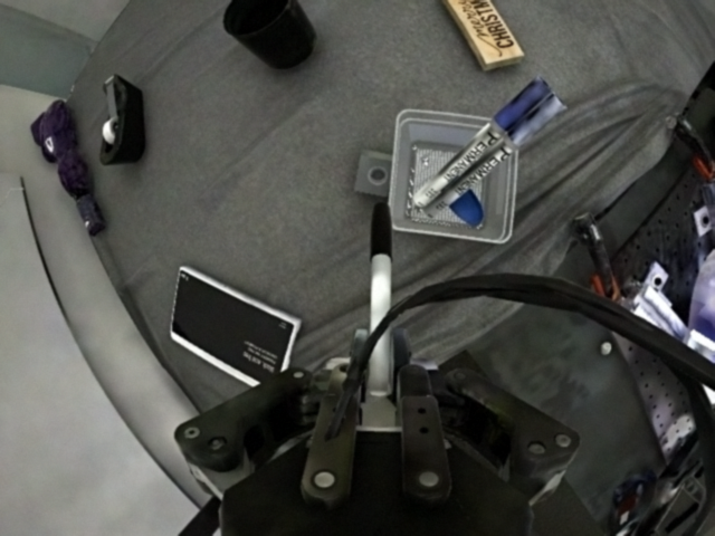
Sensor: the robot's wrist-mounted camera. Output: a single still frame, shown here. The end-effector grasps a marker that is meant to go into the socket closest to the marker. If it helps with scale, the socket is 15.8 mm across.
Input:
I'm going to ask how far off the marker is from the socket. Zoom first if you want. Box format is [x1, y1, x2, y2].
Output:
[330, 150, 450, 270]
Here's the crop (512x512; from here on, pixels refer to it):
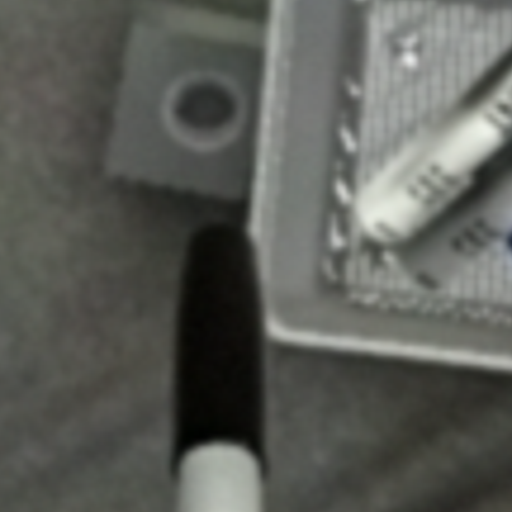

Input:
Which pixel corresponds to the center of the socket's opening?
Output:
(204,110)

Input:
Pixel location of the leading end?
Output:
(220,247)

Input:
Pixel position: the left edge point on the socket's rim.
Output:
(170,111)

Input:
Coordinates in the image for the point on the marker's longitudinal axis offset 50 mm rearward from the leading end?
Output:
(219,460)

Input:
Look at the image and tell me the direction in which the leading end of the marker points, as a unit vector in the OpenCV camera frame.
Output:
[0.06, -0.77, 0.64]

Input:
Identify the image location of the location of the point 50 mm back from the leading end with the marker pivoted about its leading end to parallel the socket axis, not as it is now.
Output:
(223,376)

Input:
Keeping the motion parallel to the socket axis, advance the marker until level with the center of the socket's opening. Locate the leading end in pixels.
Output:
(217,120)

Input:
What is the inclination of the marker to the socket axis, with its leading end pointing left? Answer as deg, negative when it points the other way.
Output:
-1

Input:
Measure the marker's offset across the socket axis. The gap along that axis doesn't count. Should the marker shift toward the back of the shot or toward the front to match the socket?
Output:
Toward the front

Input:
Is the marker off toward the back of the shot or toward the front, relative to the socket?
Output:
Toward the back

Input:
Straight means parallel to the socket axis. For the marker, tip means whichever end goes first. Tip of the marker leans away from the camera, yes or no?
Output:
No

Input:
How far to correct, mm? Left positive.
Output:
3 mm

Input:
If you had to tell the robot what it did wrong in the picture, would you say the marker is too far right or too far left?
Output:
I'd say it's too far right.
